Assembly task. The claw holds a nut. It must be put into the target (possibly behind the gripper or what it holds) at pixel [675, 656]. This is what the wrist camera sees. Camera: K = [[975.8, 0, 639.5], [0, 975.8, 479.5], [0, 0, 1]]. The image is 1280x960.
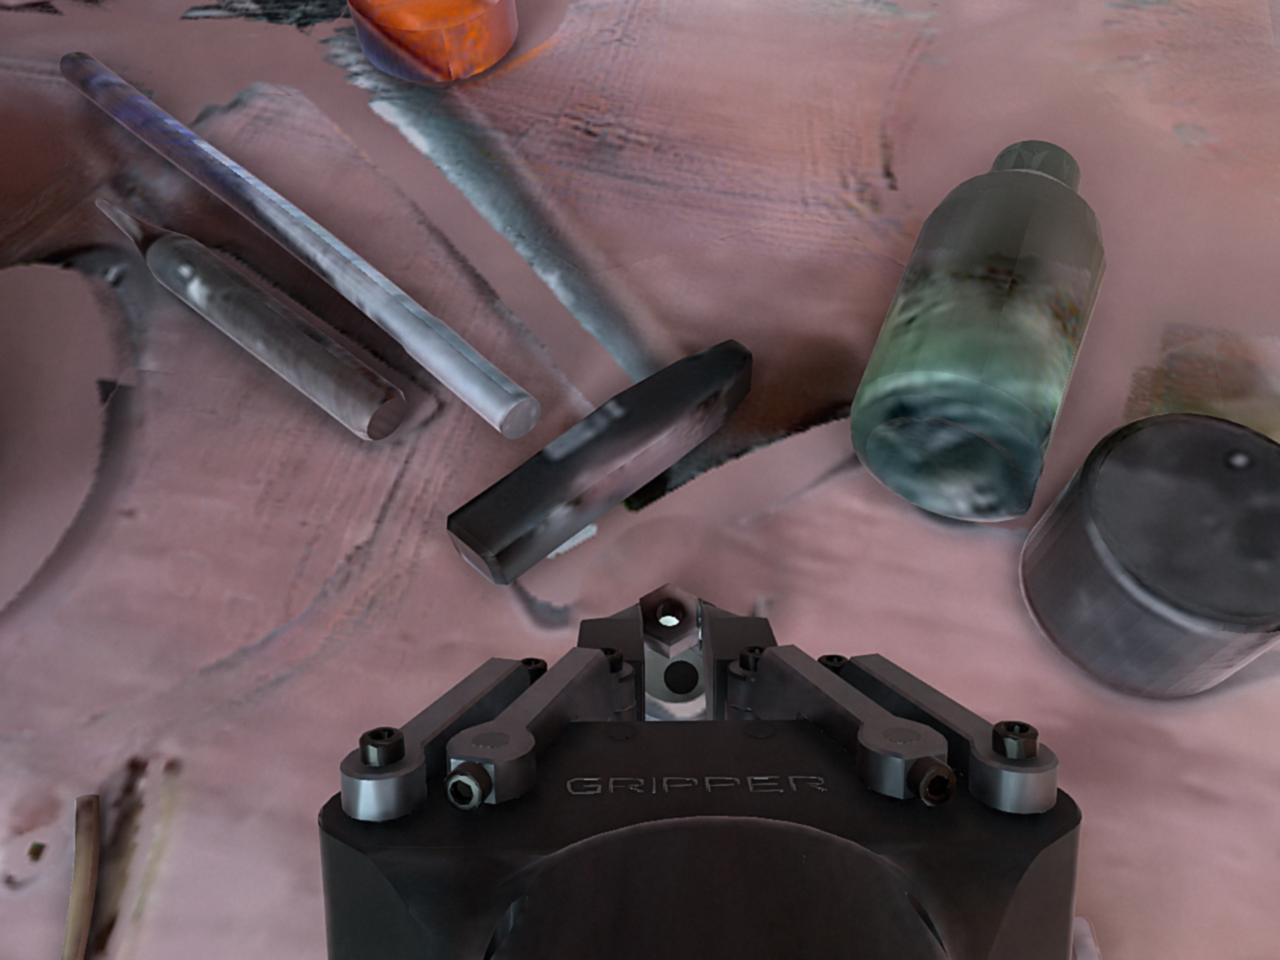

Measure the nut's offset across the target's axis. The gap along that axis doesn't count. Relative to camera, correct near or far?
Far

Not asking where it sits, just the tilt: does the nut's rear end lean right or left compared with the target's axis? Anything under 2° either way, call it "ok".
ok

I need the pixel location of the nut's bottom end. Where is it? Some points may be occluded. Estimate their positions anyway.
x=668, y=628

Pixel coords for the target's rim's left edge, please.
x=627, y=654

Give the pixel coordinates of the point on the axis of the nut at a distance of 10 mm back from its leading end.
x=669, y=612

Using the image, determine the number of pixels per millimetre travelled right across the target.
3.8

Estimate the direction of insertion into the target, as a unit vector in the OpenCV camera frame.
[0.01, 0.51, 0.86]

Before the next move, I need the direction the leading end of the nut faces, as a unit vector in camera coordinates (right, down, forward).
[0.01, 0.51, 0.86]

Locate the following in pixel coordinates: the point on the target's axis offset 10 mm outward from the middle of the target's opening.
x=676, y=643

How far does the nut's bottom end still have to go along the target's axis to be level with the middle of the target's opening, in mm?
27 mm

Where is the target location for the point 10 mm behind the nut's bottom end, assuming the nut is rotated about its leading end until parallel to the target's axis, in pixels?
x=669, y=612

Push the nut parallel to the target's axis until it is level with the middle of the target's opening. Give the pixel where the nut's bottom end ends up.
x=667, y=667

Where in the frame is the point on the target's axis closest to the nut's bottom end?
x=677, y=617
